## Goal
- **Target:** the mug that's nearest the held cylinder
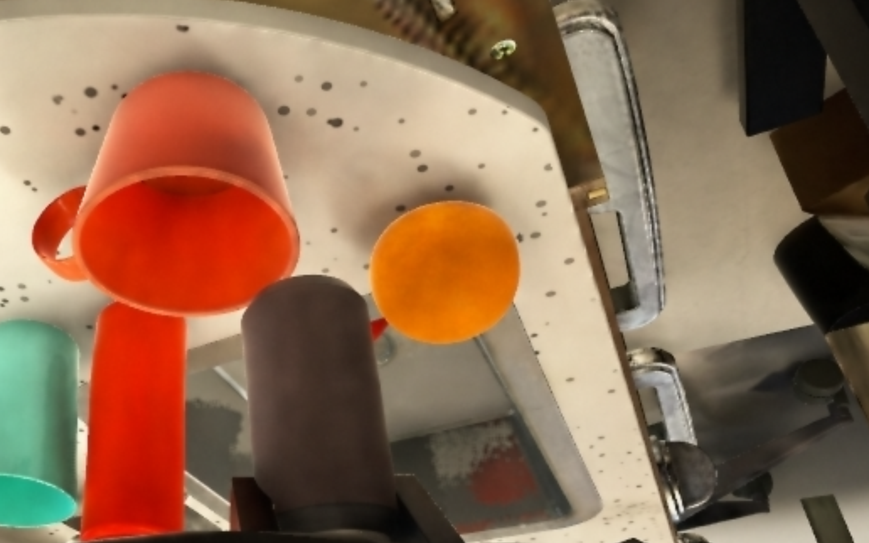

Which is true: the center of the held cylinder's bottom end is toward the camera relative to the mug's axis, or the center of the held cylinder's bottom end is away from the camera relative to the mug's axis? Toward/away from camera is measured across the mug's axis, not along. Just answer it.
Toward
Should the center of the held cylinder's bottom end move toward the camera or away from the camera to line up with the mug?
Away
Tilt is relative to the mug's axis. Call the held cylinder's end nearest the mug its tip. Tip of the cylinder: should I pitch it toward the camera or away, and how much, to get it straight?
Away, 6°
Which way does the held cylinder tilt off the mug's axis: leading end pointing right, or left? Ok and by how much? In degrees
Left, 4 degrees
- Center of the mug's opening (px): (185, 252)
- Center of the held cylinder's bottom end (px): (302, 303)
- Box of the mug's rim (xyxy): [80, 174, 291, 313]
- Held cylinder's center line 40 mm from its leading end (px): (322, 475)
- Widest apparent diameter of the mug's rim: 211 px
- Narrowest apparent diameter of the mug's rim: 138 px
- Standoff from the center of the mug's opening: 28.2 mm
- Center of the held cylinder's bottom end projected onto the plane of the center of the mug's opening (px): (297, 206)
